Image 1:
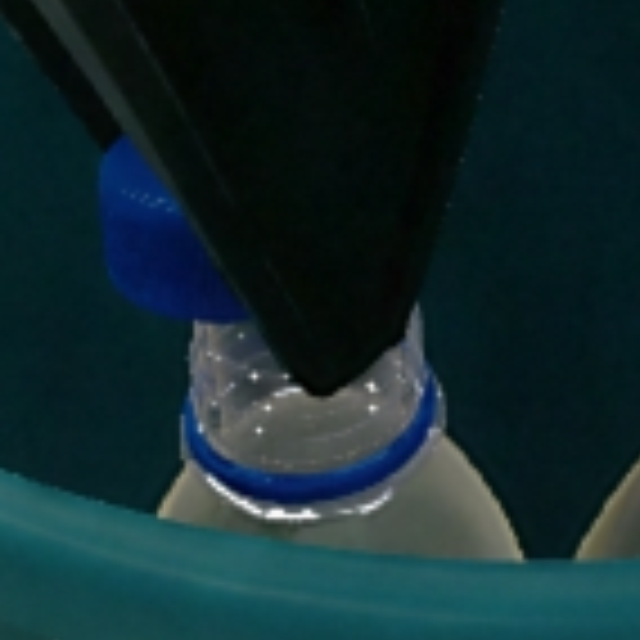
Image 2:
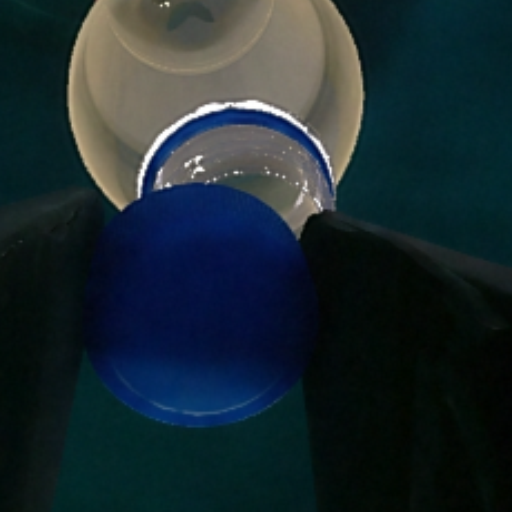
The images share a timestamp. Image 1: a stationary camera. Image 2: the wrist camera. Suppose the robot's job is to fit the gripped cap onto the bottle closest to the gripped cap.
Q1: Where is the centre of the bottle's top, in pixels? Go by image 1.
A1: (301, 309)
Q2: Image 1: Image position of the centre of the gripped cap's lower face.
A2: (238, 249)
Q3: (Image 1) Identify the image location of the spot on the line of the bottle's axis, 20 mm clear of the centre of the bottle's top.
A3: (280, 153)
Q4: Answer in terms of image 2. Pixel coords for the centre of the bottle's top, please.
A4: (247, 243)
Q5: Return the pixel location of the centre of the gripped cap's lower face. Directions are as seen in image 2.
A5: (196, 284)
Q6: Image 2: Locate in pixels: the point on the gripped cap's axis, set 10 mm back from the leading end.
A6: (199, 322)
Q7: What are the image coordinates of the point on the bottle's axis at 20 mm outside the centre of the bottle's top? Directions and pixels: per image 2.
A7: (267, 327)
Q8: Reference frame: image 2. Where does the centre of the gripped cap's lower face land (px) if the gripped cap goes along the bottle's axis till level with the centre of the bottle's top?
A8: (194, 262)
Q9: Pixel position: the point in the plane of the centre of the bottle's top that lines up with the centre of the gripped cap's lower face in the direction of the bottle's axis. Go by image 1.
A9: (244, 291)
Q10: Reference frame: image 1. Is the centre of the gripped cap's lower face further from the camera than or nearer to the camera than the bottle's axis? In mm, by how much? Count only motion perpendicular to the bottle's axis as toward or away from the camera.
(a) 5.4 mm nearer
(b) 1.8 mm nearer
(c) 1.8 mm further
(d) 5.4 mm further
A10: d
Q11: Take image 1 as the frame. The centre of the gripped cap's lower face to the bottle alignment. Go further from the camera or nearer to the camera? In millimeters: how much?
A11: nearer, 5.4 mm
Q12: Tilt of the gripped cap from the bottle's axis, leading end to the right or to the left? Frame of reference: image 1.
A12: left
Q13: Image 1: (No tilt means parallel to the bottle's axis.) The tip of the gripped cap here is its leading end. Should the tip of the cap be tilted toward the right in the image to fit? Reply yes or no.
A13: yes
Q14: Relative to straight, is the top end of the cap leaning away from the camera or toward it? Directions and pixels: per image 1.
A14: It leans 3 degrees away from the camera.
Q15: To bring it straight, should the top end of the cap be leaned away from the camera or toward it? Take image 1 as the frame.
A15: Lean it 3 degrees toward the camera.
